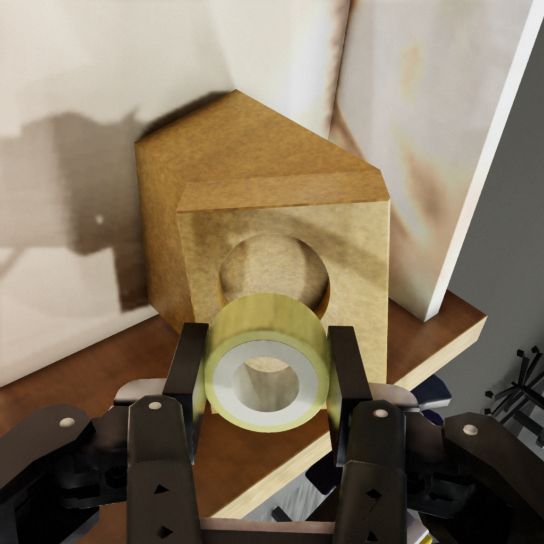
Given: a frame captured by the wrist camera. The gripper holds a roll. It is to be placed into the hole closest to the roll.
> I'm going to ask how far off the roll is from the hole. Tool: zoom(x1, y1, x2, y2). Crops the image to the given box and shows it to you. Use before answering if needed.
zoom(130, 100, 400, 370)
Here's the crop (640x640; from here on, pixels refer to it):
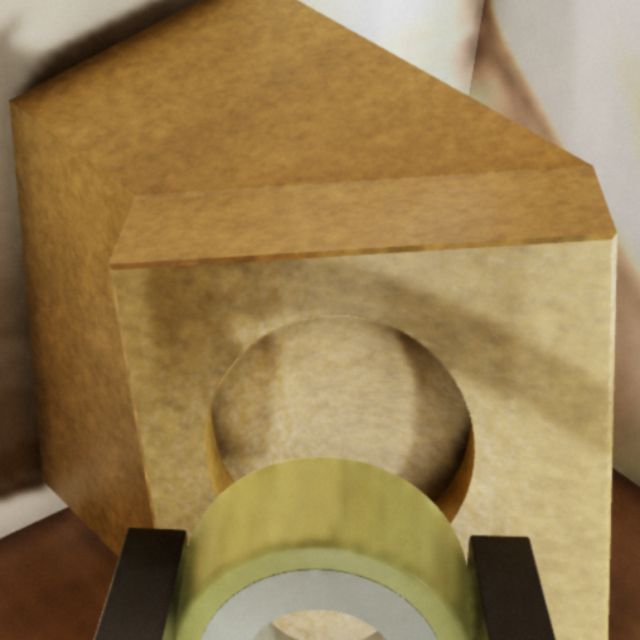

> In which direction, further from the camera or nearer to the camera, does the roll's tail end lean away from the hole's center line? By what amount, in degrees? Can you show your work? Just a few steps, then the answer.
If it were straight, the roll would be seen about 38° from end-on
It's seen about 42° from end-on
Its tail end leans 42 - 38 = 4° further from the camera, so its leading end points nearer to the camera
So: Further, 4°

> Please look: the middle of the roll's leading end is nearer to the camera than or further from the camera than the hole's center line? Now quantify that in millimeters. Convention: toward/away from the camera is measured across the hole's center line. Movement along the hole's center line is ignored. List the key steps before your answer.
Leading end at (326, 583), hole at (339, 453)
Gap along the axis ≈ 26.7 mm
Pushed straight in, it lands at (332, 468)
Its miss has a component of 16.0 px further from the camera
Scale that way ≈ 5.93 px/mm
Offset = 16.0 / 5.93 = 2.7 mm
So: Further, 2.7 mm
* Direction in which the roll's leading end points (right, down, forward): [0.02, -0.58, 0.82]
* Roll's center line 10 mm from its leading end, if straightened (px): (323, 634)
